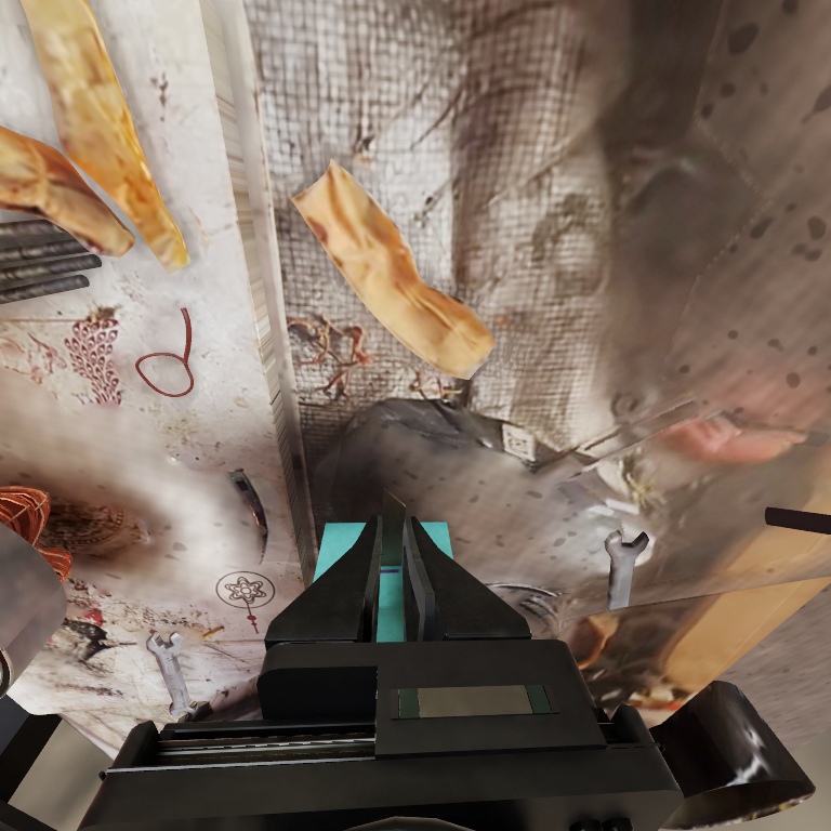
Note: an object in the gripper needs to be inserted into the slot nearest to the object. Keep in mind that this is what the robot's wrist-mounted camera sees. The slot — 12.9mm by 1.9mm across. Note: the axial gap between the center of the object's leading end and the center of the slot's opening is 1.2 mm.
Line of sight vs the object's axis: 26°
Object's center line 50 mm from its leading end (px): (392, 510)
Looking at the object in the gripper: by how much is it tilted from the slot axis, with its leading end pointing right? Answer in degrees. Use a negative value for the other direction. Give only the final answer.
-1
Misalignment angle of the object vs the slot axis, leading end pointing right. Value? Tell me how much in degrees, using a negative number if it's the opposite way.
-1
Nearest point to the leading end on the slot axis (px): (385, 569)
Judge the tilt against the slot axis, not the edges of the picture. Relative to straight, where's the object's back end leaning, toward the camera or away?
It's leaning toward the camera.
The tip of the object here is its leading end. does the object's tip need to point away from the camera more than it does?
no
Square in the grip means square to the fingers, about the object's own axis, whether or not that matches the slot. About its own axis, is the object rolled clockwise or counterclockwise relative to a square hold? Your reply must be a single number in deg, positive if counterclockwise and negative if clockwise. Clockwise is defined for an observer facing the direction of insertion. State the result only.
0
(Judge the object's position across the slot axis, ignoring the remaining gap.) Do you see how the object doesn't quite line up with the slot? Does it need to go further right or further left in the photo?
It needs to go further left.
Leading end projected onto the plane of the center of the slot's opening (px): (389, 566)
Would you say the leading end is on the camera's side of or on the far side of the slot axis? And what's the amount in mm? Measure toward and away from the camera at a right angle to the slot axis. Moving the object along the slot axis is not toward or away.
Far side, 2.5 mm
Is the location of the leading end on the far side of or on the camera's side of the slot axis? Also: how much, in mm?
Far side, 2.5 mm
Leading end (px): (389, 565)
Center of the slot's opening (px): (385, 571)
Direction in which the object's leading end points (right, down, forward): [-0.07, 0.75, 0.66]
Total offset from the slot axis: 3.1 mm
